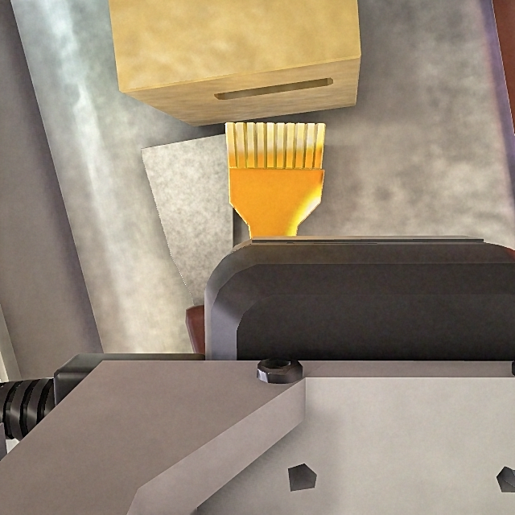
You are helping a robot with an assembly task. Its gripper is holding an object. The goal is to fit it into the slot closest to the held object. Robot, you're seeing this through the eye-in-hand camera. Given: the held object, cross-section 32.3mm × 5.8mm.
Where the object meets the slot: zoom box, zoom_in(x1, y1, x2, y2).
zoom_in(160, 20, 370, 230)
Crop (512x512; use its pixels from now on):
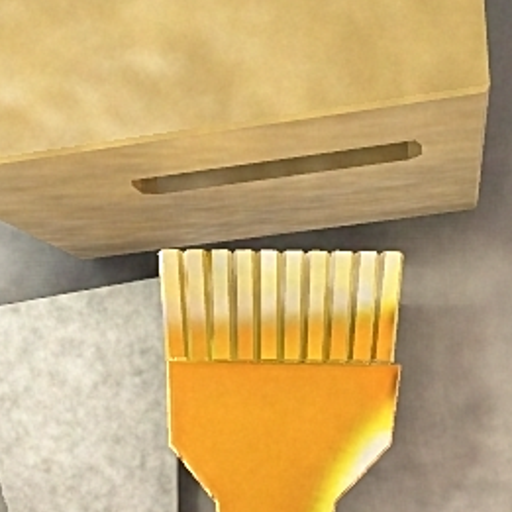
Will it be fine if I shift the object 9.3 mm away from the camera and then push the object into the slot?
No. That move goes the wrong way. Swing the object's rear end 6° right and 2° away from the camera, pivoting on its leading end. Twist it 10° counterclockwise, as seen from its rear end. Move the object 9.3 mm towards the camera. Then push it straight in.
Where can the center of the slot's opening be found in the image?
[275, 169]
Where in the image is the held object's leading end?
[280, 254]
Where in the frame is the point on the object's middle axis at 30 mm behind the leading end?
[278, 480]
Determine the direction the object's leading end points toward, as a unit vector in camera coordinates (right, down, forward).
[0.01, -1.00, -0.07]
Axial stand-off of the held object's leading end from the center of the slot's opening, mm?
8.8 mm
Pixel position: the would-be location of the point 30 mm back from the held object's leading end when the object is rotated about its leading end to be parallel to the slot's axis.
[300, 479]
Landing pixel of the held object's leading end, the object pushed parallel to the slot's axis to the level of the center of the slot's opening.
[274, 186]
